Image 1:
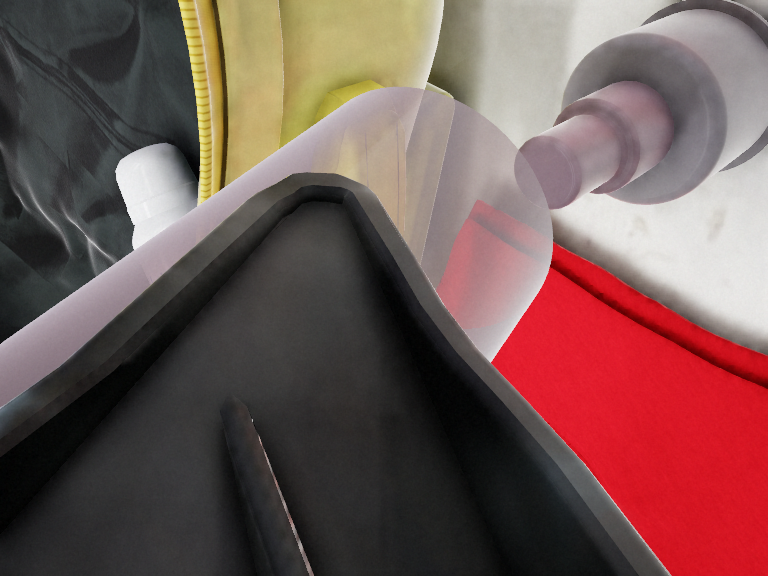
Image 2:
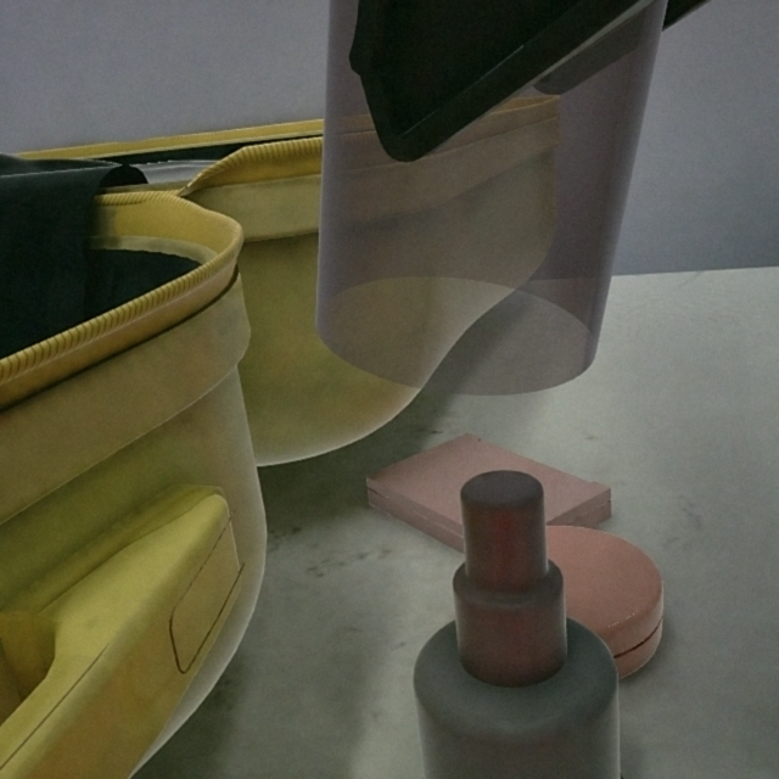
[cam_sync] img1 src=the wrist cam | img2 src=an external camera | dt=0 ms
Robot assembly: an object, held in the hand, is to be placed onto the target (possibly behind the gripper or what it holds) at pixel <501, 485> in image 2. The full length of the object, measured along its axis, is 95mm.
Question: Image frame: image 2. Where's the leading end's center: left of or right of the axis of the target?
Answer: Left
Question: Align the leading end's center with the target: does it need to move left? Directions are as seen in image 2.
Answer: No
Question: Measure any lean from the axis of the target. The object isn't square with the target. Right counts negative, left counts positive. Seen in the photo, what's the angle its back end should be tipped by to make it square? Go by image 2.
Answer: 11°
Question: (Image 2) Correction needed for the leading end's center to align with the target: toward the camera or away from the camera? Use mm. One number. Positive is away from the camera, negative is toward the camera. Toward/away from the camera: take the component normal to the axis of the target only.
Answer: -0.5
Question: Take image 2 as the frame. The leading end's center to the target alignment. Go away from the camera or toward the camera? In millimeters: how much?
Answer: Toward, 0.5 mm
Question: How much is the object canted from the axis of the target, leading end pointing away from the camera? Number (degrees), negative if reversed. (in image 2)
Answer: 7
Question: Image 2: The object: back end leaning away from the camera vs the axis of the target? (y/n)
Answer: No
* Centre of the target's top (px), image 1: (543,174)
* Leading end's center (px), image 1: (423,217)
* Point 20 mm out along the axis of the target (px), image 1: (487,206)
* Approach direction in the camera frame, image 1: [0.66, -0.39, 0.64]
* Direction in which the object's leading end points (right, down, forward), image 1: [0.50, -0.54, 0.68]
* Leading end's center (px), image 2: (455,328)
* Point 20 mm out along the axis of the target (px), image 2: (494,387)
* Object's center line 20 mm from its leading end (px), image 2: (468,220)
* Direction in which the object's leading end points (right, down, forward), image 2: [-0.07, 0.88, 0.47]
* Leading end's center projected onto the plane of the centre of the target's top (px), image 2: (468,486)
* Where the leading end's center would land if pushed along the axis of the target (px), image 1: (518,167)
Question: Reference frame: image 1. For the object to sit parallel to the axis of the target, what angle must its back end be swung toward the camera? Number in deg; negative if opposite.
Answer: -5
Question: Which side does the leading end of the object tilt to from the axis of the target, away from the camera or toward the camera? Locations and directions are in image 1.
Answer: Away
